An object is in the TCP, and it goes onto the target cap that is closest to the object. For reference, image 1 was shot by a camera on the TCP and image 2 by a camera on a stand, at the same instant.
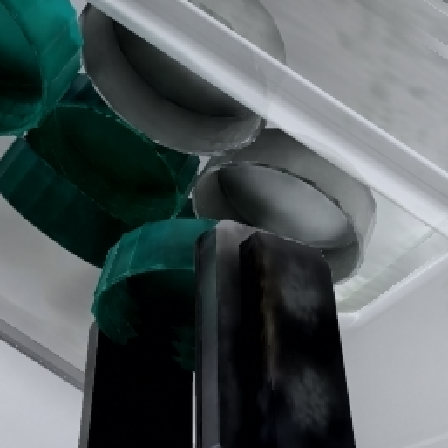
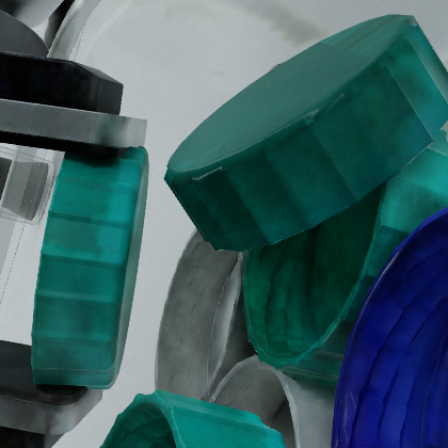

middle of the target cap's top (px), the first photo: [273, 230]
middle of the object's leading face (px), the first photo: [203, 272]
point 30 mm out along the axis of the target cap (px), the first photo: [217, 350]
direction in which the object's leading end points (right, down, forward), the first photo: [0.08, -0.71, 0.70]
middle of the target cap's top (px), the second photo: [193, 312]
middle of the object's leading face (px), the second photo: [133, 267]
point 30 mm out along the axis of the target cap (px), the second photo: [27, 272]
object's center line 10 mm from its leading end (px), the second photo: [72, 259]
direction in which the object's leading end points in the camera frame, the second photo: [0.99, 0.14, 0.09]
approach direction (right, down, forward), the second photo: [0.90, 0.27, 0.35]
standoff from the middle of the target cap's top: 15 mm
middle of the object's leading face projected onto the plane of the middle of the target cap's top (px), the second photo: [216, 287]
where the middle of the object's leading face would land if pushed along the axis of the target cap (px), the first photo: [232, 219]

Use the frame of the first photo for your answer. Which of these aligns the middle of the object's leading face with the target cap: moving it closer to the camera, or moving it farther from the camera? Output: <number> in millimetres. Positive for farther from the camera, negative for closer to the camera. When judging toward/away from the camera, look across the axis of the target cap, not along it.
-4

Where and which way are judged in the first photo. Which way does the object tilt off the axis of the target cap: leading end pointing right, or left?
left
